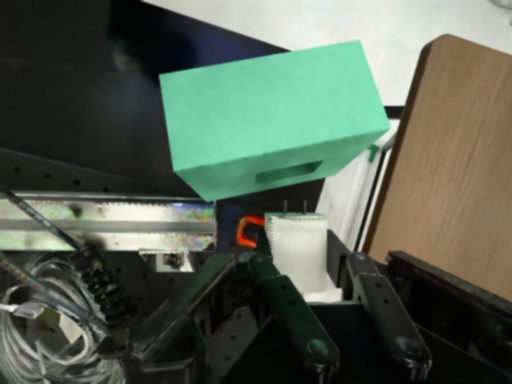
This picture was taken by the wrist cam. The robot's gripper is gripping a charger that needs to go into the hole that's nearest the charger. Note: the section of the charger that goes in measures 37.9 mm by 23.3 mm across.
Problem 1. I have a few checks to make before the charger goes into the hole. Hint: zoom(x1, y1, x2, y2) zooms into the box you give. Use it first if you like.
zoom(200, 110, 380, 290)
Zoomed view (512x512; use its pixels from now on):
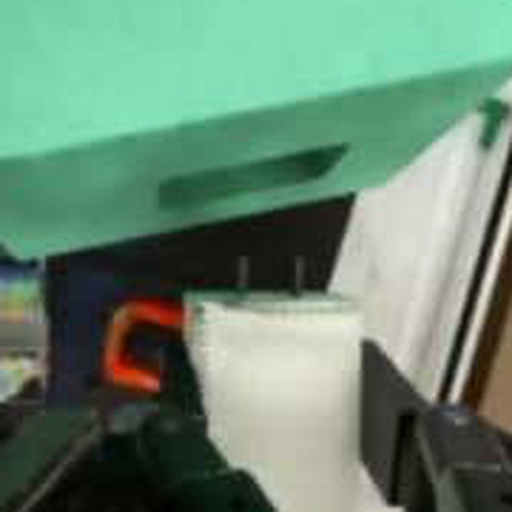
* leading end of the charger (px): (269, 257)
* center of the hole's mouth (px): (248, 179)
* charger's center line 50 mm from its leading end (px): (267, 474)
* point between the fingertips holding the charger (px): (260, 375)
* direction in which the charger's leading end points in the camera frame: [0.01, -1.00, 0.00]
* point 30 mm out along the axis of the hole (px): (281, 309)
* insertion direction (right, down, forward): [-0.21, -0.96, 0.20]
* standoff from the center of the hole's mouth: 17.3 mm
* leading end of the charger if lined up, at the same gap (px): (267, 253)
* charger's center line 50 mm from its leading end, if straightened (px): (325, 480)
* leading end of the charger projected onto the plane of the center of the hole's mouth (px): (251, 186)
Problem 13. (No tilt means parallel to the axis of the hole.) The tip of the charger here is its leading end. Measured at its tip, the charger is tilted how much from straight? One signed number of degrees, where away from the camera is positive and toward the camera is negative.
-10°
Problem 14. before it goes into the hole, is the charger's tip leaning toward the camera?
yes
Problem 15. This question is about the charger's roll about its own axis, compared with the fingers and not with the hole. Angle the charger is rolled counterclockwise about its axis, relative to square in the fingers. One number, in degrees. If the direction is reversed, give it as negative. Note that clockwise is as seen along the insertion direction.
0
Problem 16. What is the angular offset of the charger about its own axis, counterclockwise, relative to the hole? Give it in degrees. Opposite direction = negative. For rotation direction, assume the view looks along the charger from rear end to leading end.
-1
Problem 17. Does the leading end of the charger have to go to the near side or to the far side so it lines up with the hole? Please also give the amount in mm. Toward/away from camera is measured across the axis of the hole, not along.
Can't tell exactly from this view: somewhere between 15.0 mm to the near side and 3.0 mm to the near side. I'd look again from closer, or from another side.
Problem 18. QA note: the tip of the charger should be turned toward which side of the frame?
Left
